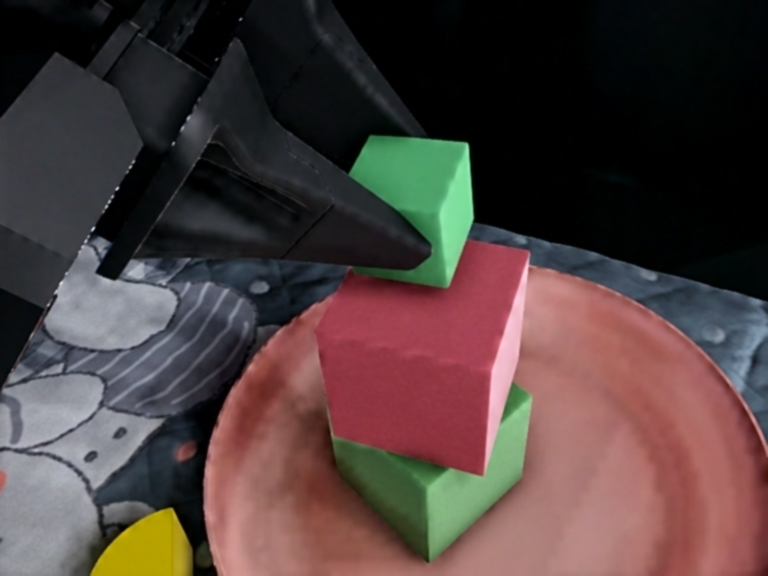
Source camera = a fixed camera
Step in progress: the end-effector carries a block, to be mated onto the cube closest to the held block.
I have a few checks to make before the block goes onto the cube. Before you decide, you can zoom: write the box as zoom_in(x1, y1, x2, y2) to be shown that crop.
zoom_in(220, 40, 600, 420)
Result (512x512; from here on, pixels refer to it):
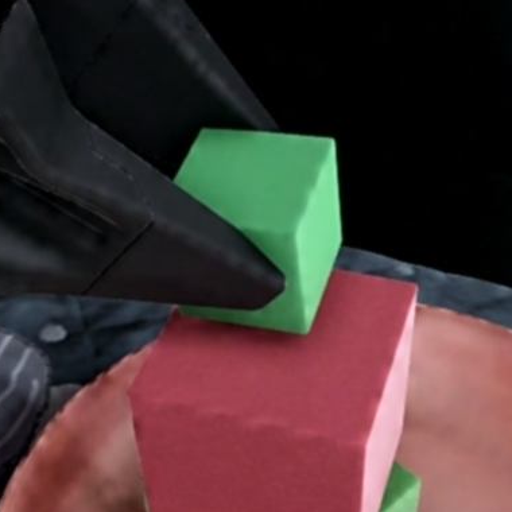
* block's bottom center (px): (262, 277)
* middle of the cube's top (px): (278, 333)
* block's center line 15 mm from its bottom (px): (254, 227)
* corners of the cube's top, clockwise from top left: (209, 245), (419, 281), (366, 446), (124, 391)
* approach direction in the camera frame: [0.06, 0.73, 0.68]
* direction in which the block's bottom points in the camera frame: [0.15, 0.65, 0.74]
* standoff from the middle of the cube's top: 5.1 mm
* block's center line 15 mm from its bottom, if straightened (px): (260, 222)
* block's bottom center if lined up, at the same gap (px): (278, 316)
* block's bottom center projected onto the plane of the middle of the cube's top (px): (263, 295)
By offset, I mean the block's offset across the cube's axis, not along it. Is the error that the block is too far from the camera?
Yes
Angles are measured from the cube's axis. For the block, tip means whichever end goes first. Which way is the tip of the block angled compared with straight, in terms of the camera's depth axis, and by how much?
Away from the camera, 5.9°
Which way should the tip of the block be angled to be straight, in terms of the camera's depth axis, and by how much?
Toward the camera, 5.9°
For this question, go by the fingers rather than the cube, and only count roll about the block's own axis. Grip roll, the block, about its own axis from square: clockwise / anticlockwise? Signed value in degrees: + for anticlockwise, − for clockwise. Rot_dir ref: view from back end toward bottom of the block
-9.1
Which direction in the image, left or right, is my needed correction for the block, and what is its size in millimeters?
Right, 3.2 mm
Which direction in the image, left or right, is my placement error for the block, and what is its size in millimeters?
Left, 3.2 mm
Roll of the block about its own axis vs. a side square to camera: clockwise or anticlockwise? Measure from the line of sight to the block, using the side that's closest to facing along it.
clockwise
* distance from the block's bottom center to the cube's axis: 13.2 mm
